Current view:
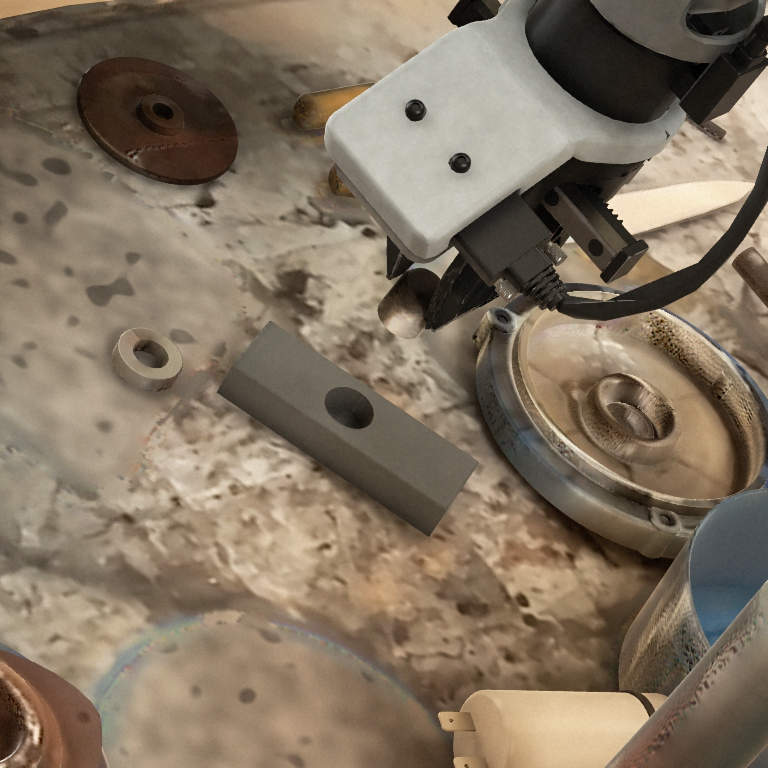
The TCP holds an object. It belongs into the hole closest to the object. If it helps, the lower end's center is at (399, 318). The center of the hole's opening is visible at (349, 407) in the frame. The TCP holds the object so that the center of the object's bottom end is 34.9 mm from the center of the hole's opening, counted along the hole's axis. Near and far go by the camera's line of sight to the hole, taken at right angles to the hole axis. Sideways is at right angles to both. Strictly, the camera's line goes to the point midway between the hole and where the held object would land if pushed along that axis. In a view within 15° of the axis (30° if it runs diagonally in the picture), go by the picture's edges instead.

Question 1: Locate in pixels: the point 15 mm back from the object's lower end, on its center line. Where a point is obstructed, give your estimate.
(424, 289)

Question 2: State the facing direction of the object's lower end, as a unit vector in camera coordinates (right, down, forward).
[-0.50, 0.60, 0.62]

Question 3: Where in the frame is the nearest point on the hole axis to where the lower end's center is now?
(393, 336)

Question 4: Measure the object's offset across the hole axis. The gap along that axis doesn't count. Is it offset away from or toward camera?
Away

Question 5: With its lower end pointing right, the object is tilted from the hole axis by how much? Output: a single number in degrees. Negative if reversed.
-6.1

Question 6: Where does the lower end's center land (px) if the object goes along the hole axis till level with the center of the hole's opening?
(355, 389)

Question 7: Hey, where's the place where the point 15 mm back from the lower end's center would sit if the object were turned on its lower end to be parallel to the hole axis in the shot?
(419, 286)

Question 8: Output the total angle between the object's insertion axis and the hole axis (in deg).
6.2 deg
